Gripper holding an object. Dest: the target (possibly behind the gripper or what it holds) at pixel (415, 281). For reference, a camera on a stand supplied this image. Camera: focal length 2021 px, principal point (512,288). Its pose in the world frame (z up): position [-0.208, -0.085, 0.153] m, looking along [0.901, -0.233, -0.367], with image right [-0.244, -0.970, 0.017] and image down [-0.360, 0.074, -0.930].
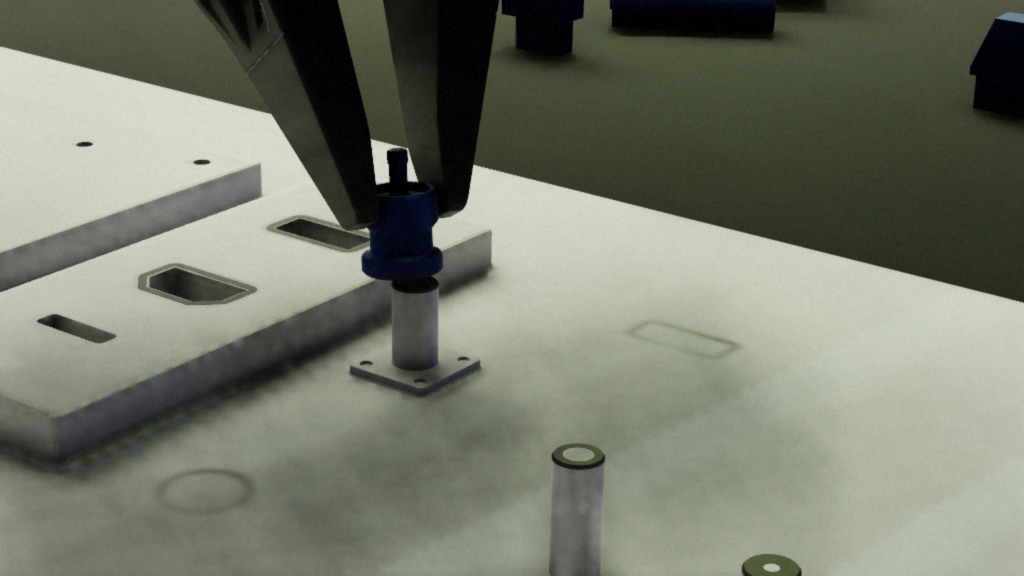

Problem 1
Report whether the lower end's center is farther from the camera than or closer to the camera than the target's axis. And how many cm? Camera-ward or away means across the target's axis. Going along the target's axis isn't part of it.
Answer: 0.19 cm farther
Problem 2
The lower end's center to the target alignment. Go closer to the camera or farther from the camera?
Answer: closer
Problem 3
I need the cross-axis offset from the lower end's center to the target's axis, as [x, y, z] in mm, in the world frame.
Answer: [-2.3, -1.8, 0.0]
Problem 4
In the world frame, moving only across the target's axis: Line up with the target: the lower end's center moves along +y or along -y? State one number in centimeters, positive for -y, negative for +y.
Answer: 0.18
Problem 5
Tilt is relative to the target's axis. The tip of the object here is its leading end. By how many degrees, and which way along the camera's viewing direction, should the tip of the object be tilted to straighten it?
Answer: 6° away from the camera
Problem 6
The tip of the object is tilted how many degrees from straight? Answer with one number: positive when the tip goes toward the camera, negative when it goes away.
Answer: +6°
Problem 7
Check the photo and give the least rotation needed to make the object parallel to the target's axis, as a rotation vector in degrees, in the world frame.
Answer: [1, -6, 0]
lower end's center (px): (402,270)
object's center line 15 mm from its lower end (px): (398,187)
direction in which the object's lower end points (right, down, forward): [0.03, 0.96, 0.27]
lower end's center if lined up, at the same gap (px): (415,274)
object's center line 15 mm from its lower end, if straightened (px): (402,190)
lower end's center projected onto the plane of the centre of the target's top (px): (402,277)
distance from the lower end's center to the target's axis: 0.29 cm
